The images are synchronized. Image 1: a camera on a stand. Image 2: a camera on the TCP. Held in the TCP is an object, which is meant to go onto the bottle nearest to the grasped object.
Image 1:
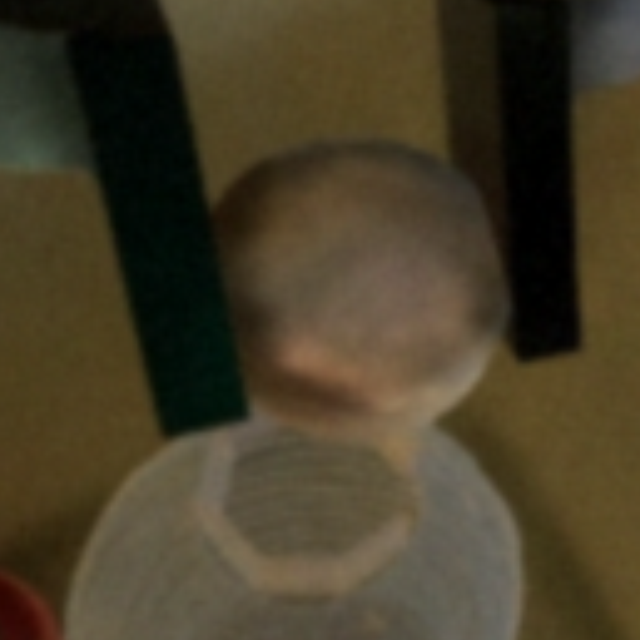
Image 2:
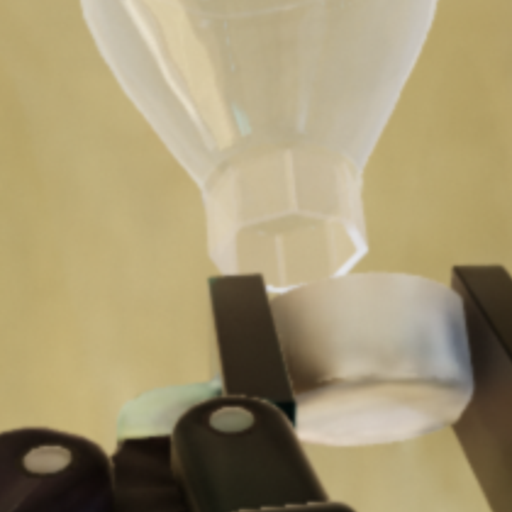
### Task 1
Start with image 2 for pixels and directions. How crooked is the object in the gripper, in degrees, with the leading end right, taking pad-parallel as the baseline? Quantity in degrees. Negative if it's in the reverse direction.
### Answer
0
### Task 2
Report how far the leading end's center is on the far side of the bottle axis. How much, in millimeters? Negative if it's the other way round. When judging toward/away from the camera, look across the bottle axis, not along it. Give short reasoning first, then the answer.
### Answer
Image 2: leading end at (356, 314), bottle at (288, 253)
Image 1: leading end at (356, 311), bottle at (313, 474)
Let g be the gap along the axis, d the offset away from image 2's camera, and s the offset to the right in image 2
s ≈ 8.4 mm
In image 2 it looks 9.0 mm out along the axis: 0.85 g + 0.53 d - 0.01 s = 9.0
In image 1 it looks 16.5 mm out along the axis: 0.32 g - 0.89 d + 0.34 s = 16.5
Solving: g = 16.5 mm, d = -9.4 mm
Answer: -9.4
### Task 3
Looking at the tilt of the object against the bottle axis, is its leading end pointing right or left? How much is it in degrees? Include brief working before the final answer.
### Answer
Leading end at (356, 314)
10 mm back along its center line: (363, 385)
If it were straight, that would be at (364, 382)
The difference has a component of 1.1 px left
At about 7.87 px/mm, that's 1.1 / 7.87 = 0.1 mm
Its tail end leans asin(0.1 / 10) = 1° that way, so its leading end points right
Answer: 1° right
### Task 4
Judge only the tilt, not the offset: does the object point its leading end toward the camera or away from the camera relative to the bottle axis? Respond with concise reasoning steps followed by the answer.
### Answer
If it were straight, the object would be seen about 61° from end-on
It's seen about 67° from end-on
Its tail end leans 67 - 61 = 6° away from the camera, so its leading end points toward the camera
Answer: Toward
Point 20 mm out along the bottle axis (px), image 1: (311, 407)
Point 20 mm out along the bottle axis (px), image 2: (299, 375)
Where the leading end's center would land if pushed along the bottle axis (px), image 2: (343, 210)
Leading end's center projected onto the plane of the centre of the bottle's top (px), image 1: (353, 373)
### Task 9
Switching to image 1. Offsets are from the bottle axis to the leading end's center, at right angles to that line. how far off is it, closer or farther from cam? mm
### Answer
farther, 12.0 mm
